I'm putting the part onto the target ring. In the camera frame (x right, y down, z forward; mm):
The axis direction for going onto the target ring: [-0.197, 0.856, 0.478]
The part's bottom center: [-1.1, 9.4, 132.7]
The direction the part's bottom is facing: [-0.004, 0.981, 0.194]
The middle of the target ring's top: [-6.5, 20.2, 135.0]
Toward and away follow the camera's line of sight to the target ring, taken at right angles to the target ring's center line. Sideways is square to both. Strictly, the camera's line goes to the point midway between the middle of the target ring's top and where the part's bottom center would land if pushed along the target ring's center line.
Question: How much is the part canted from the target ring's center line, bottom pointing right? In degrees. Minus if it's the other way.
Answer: 12
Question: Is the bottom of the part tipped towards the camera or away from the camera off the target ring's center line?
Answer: towards
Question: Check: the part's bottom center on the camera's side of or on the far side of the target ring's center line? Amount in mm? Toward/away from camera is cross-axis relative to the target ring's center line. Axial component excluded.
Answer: 4 mm to the far side
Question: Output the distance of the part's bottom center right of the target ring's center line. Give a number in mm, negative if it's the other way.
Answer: 3
